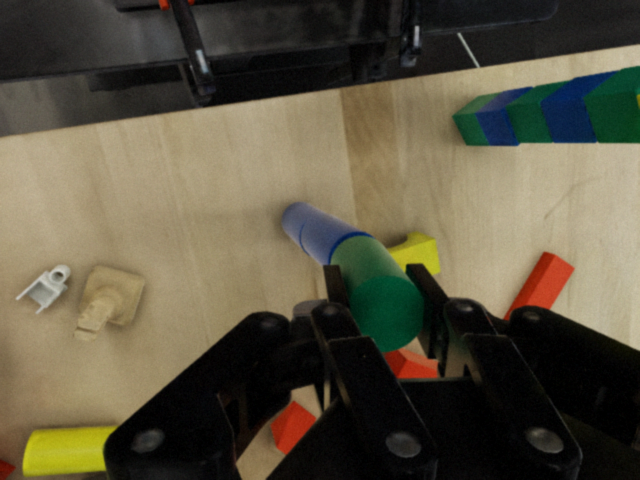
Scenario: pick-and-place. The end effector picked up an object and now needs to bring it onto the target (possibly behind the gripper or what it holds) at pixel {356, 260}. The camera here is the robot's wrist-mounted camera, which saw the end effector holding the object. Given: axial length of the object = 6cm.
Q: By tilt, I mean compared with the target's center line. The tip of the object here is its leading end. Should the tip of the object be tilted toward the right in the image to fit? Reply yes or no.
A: no
